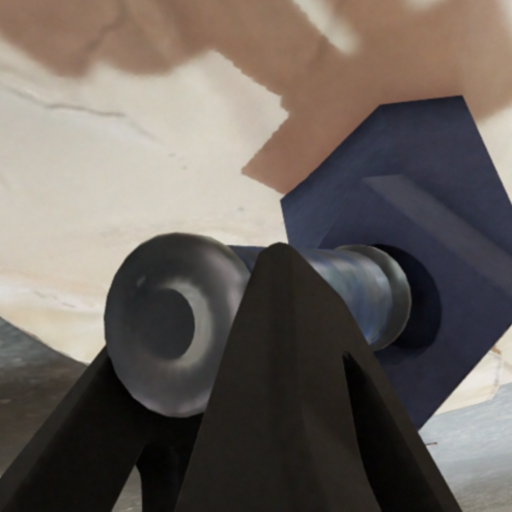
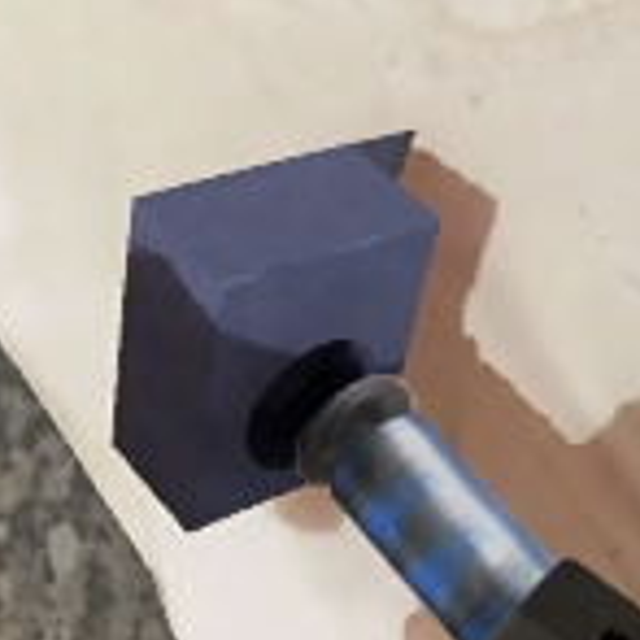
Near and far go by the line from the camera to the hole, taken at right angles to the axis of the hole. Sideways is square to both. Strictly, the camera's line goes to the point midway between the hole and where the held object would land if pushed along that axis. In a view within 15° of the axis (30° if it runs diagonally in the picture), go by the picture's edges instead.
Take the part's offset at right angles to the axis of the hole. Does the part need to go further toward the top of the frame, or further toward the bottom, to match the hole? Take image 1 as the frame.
Further toward the bottom

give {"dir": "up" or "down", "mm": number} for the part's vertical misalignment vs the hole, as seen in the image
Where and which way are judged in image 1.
{"dir": "up", "mm": 2.9}

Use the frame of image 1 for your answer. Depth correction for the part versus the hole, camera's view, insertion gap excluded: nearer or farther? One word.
nearer

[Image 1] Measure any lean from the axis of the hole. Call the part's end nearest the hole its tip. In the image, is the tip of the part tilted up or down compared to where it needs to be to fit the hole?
down

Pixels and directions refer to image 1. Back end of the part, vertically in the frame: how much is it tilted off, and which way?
6°, up

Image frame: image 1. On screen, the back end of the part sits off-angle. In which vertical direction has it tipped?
Up

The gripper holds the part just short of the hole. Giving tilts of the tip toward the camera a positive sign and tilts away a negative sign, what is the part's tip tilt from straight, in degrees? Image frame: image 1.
-7°

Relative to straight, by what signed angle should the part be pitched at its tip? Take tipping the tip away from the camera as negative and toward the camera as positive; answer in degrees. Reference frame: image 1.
+7°
